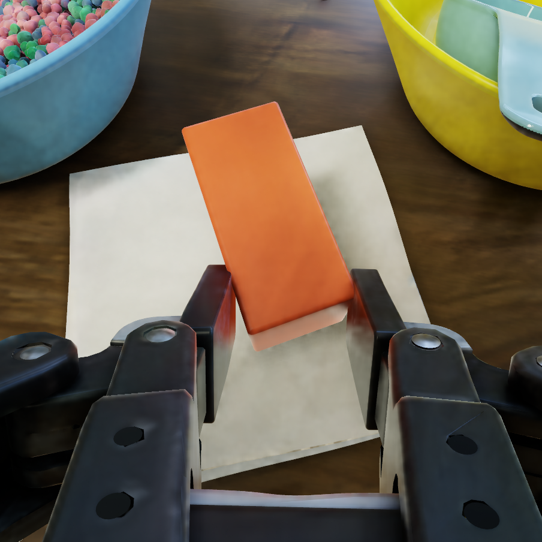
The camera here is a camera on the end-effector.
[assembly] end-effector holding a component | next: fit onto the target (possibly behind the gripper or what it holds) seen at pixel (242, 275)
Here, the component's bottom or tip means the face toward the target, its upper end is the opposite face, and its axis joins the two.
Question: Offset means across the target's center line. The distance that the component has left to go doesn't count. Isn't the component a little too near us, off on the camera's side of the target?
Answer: Yes
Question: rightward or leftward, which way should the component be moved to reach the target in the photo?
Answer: leftward
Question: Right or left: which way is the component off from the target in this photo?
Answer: It's off to the right.
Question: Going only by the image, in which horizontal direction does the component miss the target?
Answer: Rightward
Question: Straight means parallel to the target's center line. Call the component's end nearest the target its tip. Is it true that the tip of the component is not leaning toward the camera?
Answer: Yes
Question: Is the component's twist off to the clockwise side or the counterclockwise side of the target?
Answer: counterclockwise
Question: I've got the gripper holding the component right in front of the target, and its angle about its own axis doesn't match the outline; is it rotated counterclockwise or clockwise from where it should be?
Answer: It's rotated 9.0° counterclockwise from where it should be.
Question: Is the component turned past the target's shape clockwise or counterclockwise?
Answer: counterclockwise
